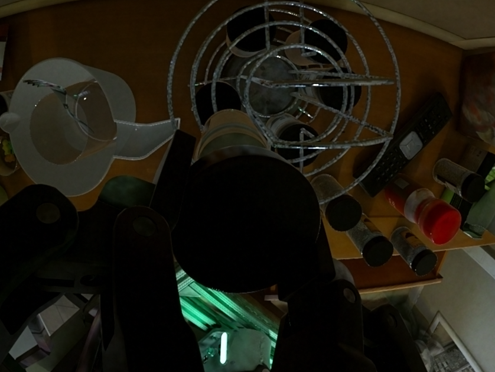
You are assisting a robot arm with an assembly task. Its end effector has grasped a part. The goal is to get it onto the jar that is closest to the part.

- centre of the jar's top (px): [233, 163]
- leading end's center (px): [240, 214]
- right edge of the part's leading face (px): [305, 201]
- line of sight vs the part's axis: 28°
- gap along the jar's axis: 72.0 mm
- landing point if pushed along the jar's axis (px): [232, 153]
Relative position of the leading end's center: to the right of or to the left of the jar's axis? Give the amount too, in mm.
0.1 mm left
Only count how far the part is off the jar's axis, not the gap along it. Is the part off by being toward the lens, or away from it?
Toward the lens, 5.6 mm.
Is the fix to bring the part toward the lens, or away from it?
Away from the lens, 5.6 mm.
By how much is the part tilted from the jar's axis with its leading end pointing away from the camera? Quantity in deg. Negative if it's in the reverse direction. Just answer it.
1
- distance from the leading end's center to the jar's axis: 5.6 mm
